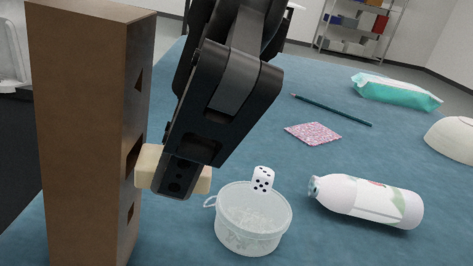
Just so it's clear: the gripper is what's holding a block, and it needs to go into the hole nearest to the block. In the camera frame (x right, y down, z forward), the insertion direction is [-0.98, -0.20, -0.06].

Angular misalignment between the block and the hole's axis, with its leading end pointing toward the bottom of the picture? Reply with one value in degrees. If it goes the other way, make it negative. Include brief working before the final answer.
Leading end at (137, 163)
30 mm back along its center line: (189, 169)
If it were straight, that would be at (188, 173)
The difference has a component of 4.7 px toward the top of the picture
At about 1.7 px/mm, that's 4.7 / 1.7 = 2.8 mm
Its rear end leans asin(2.8 / 30) = 5° that way, so its leading end points toward the bottom of the picture
Final answer: 5
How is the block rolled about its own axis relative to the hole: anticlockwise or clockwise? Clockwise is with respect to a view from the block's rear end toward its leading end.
Anticlockwise
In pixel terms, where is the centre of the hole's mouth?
(134, 155)
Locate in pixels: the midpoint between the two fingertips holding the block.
(176, 165)
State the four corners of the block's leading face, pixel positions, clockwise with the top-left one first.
(142, 142), (142, 160), (132, 187), (132, 168)
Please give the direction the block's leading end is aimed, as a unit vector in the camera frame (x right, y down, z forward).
[-0.99, -0.11, -0.11]
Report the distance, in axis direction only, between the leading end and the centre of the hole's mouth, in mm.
2.4
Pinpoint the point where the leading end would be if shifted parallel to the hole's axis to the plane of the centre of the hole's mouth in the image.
(133, 163)
